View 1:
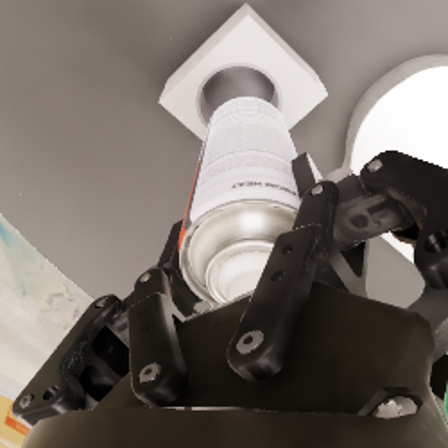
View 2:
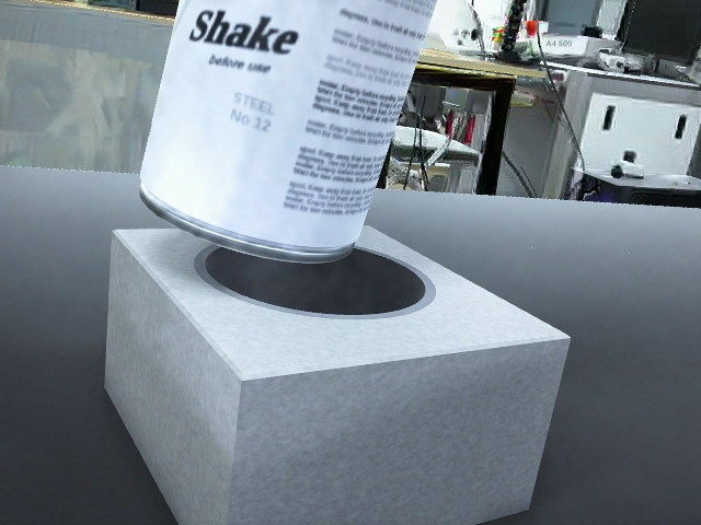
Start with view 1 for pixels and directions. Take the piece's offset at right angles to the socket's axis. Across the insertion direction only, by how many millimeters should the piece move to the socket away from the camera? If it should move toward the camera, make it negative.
-17.2 mm
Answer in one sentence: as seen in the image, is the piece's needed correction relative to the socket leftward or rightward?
Its needed correction is leftward.
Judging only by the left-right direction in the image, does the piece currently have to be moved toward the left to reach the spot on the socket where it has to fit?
Yes
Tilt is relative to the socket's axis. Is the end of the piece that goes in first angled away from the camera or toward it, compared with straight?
away
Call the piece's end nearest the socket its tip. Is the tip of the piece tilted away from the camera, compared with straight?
Yes
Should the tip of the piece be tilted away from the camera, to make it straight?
No
